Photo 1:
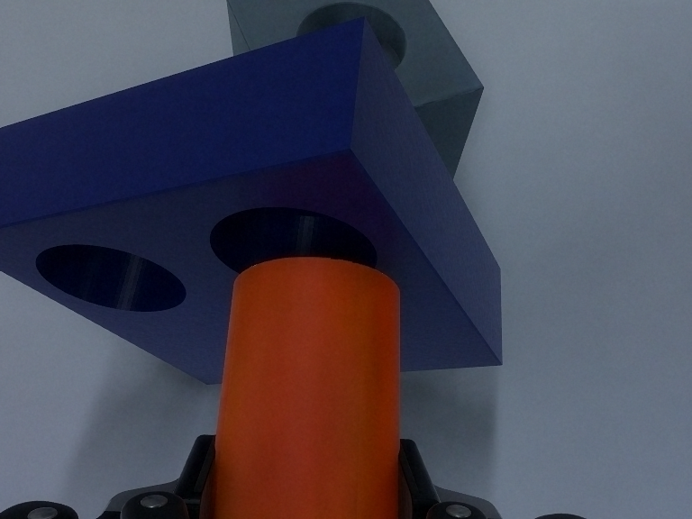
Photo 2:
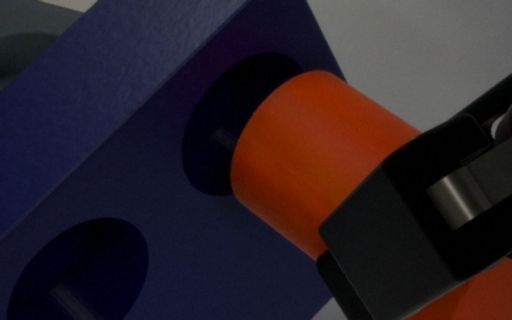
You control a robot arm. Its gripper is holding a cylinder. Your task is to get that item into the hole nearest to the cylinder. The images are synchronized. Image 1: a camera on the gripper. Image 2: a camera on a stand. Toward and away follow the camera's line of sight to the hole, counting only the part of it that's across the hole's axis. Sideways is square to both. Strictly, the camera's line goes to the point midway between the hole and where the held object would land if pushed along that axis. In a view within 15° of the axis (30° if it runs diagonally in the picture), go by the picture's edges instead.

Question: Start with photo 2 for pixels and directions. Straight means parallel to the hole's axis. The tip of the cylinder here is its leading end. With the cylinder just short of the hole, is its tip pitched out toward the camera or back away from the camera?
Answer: Out toward the camera
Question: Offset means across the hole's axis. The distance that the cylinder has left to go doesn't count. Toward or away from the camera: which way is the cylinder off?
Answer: Away from the camera
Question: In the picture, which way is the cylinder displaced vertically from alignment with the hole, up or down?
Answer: Up
